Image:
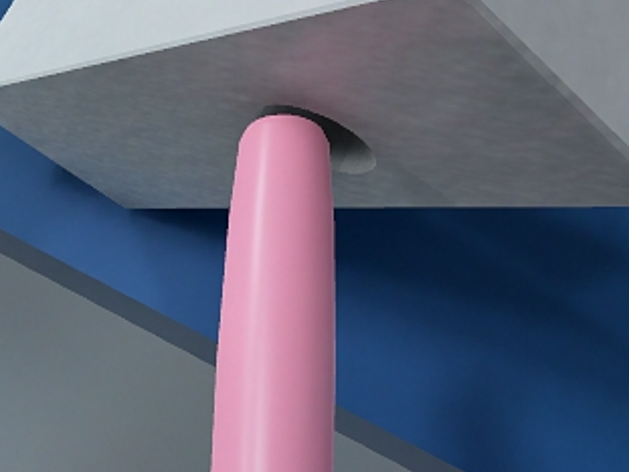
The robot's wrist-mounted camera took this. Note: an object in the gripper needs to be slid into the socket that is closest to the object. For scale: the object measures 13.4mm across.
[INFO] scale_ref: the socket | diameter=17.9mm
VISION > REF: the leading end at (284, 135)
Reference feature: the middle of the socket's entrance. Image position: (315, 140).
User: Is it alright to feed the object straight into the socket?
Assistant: No. Swing the object's tail end 19° left and 11° away from the camera, pivoting on its leading end. Shift the object 4.0 mm right and 7.0 mm away from the camera. Then slide it straight in.
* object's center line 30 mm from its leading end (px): (276, 363)
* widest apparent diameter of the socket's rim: 130 px
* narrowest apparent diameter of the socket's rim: 48 px
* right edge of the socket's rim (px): (374, 167)
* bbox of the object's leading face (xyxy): [240, 112, 329, 158]
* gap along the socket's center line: 4.0 mm
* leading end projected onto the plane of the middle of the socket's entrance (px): (296, 110)
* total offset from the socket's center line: 8.1 mm
